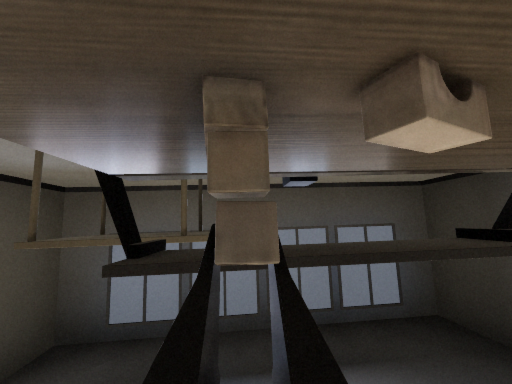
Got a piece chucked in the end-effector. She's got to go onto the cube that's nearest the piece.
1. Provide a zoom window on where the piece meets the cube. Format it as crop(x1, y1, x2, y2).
crop(140, 180, 270, 310)
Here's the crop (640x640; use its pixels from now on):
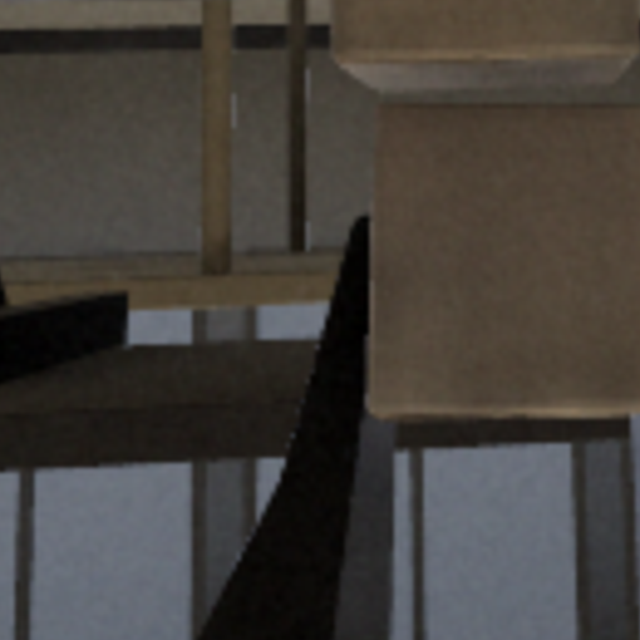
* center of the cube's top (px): (491, 77)
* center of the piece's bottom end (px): (513, 139)
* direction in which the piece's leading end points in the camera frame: [-0.02, -0.95, 0.31]
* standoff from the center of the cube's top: 6.4 mm
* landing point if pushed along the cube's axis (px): (511, 81)
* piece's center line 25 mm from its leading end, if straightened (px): (519, 374)
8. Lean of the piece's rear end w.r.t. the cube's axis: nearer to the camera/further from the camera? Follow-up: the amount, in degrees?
nearer, 11°
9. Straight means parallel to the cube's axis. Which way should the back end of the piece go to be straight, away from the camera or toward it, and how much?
Away from the camera, 11 degrees.
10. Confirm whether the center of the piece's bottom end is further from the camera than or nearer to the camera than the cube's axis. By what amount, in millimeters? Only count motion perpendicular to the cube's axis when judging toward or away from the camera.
Unclear from this view: somewhere between 10.0 mm nearer and 10.0 mm further. I'd look again from closer, or from another side.
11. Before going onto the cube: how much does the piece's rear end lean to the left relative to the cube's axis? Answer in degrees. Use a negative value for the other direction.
1
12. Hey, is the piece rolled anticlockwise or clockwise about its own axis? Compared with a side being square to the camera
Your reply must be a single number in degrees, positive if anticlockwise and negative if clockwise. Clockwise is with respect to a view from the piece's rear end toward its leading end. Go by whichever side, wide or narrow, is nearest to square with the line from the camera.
-5
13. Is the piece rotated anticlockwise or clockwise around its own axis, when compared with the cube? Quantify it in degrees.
clockwise, 5°
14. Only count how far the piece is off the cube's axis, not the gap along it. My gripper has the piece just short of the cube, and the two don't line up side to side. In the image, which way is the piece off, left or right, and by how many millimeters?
Right, 2.2 mm
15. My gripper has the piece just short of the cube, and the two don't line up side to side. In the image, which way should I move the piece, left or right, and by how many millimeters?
Left, 2.2 mm
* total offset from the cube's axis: 4.7 mm
